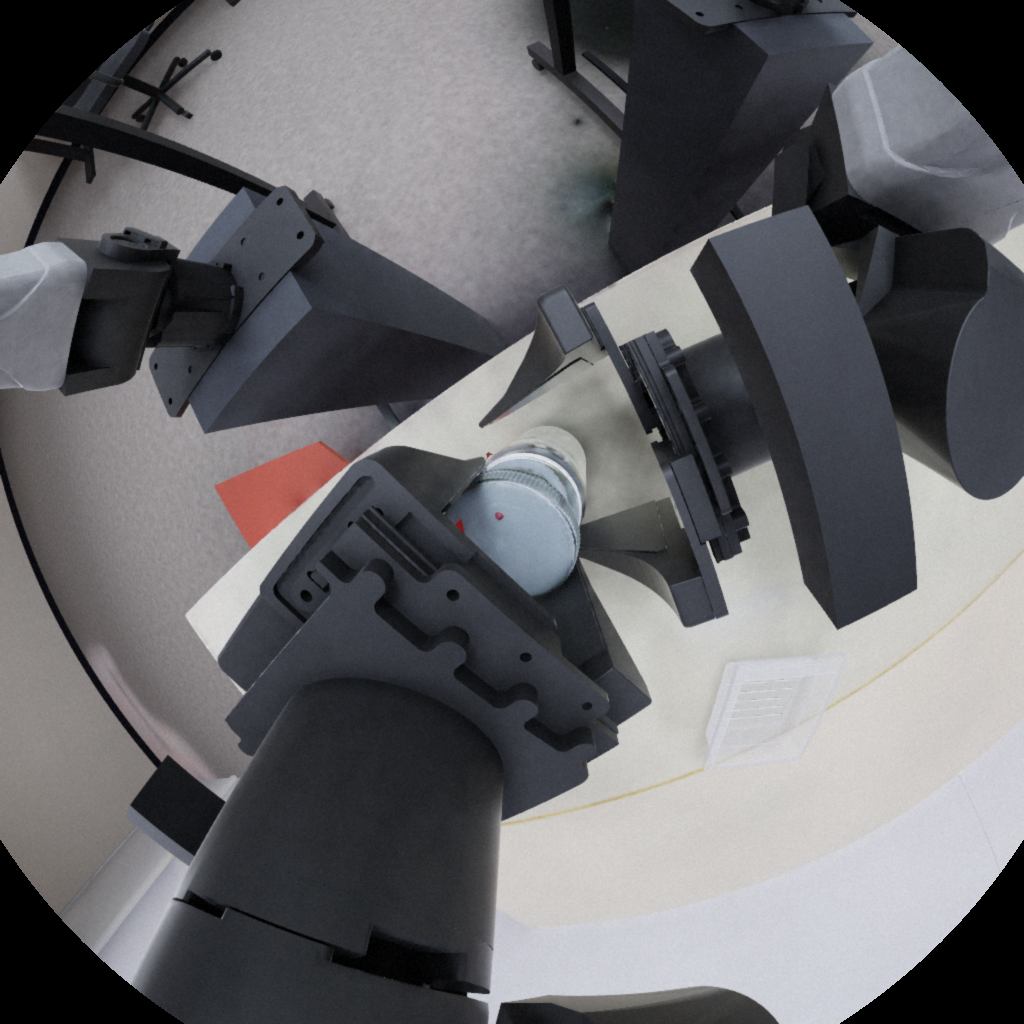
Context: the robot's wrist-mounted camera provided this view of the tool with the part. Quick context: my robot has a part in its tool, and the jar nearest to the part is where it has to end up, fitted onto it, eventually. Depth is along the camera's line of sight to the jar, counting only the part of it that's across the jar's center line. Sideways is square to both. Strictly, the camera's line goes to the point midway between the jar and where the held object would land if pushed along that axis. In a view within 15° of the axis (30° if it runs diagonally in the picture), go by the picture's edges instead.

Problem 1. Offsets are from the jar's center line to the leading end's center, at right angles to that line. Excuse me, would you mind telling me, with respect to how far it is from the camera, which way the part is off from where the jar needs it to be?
Too far from the camera

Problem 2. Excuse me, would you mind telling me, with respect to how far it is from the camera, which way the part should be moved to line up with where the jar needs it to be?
Nearer the camera

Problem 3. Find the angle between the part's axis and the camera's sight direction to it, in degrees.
34°

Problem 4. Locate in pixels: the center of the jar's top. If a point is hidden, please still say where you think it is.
(522, 513)

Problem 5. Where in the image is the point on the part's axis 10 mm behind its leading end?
(505, 544)

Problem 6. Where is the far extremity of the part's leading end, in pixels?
(490, 577)

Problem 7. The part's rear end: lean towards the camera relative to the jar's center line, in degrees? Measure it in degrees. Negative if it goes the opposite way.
-12

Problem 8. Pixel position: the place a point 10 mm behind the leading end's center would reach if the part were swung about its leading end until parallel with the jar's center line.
(508, 540)

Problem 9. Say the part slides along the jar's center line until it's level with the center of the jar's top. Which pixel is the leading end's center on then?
(516, 525)

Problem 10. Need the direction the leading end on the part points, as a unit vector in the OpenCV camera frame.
[0.27, -0.45, 0.85]

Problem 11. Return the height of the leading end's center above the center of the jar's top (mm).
7 mm

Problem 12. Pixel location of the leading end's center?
(513, 531)

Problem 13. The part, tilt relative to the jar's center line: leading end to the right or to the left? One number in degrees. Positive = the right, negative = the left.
1
